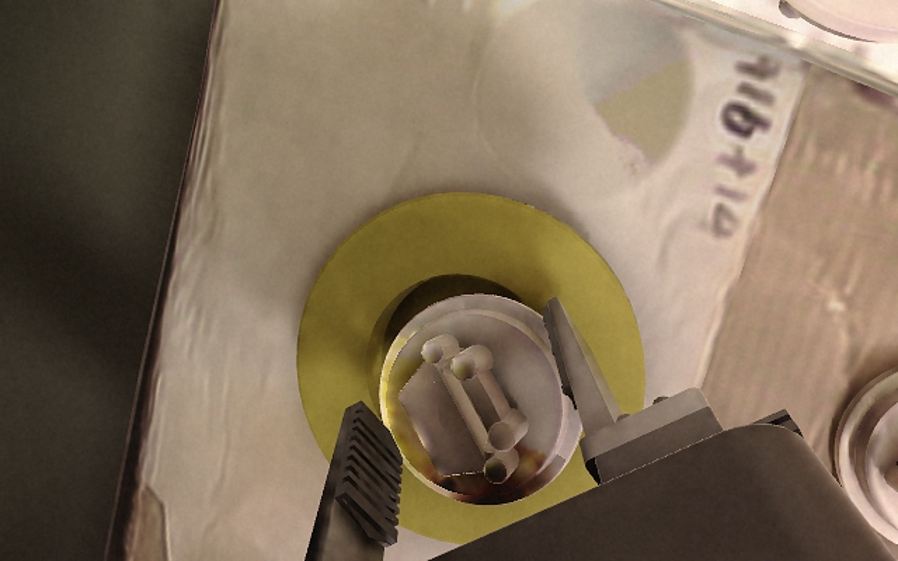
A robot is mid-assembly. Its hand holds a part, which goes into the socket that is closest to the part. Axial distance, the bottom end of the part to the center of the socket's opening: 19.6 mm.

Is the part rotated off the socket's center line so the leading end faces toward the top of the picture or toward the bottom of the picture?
down
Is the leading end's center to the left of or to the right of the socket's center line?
right
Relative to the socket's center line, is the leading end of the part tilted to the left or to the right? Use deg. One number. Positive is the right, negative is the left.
2
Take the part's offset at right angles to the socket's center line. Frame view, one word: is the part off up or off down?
down
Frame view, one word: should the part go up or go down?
up
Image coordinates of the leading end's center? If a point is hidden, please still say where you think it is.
(480,397)
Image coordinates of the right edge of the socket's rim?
(558,379)
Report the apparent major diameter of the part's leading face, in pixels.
211
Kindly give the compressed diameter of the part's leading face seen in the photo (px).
197
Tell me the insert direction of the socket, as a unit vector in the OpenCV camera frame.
[0.25, -0.08, 0.96]
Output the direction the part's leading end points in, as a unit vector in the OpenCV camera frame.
[0.29, -0.01, 0.96]
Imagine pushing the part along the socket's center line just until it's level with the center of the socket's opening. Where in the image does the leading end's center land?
(491,382)
